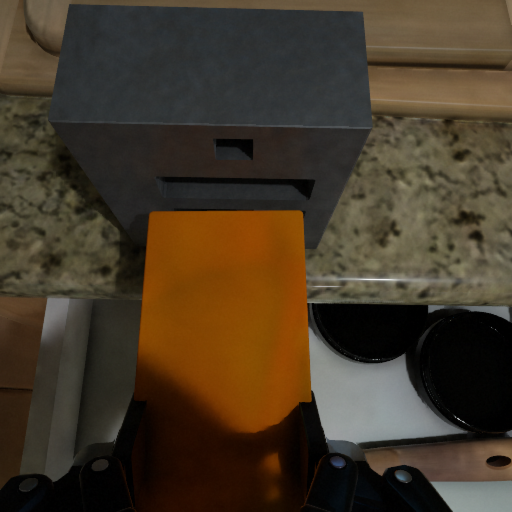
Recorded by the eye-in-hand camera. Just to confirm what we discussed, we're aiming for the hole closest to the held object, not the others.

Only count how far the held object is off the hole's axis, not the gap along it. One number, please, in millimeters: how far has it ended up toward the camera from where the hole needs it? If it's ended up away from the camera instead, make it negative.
-6.5 mm

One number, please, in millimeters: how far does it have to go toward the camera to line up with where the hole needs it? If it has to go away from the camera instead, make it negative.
+6.5 mm

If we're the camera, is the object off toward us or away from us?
away from us

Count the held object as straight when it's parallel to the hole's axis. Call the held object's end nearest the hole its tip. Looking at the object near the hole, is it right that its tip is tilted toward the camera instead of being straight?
Yes

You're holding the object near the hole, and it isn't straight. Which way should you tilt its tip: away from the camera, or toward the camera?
away

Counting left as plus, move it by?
-3.3 mm

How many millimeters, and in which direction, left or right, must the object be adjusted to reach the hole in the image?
3.3 mm, right
